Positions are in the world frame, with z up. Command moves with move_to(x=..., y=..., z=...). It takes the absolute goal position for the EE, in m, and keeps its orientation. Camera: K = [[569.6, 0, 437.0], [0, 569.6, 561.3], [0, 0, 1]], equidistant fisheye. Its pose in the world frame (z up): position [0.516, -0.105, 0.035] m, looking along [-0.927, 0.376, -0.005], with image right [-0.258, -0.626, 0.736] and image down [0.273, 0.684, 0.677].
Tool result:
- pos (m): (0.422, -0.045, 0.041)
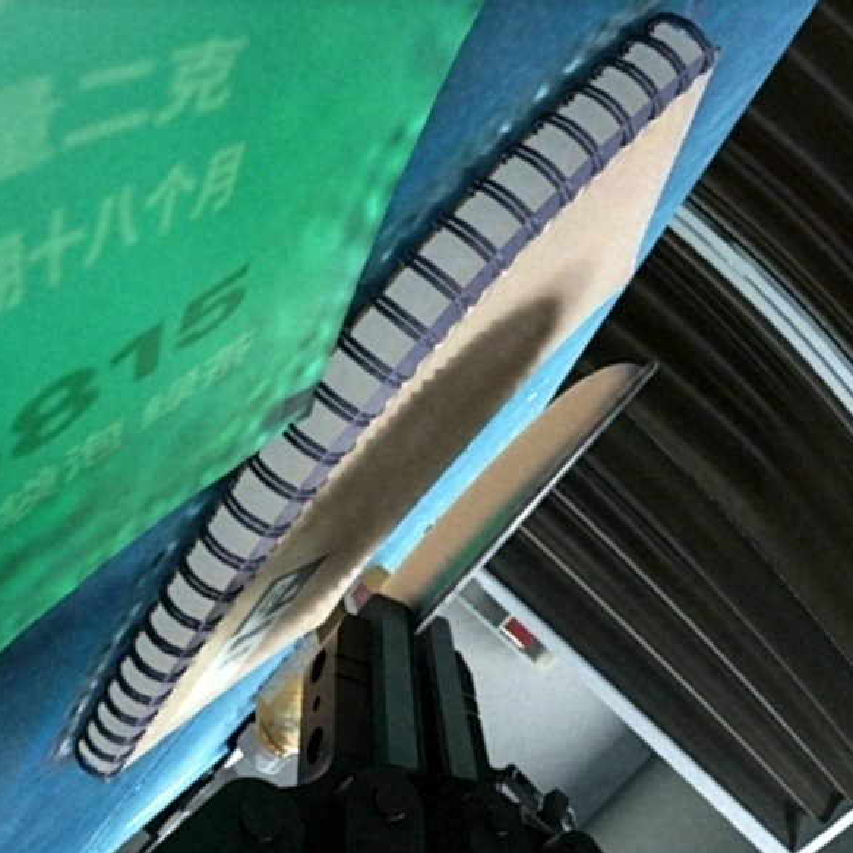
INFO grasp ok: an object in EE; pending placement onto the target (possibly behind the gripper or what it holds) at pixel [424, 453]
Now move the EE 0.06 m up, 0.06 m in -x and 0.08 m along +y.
move_to(x=0.362, y=0.035, z=0.101)
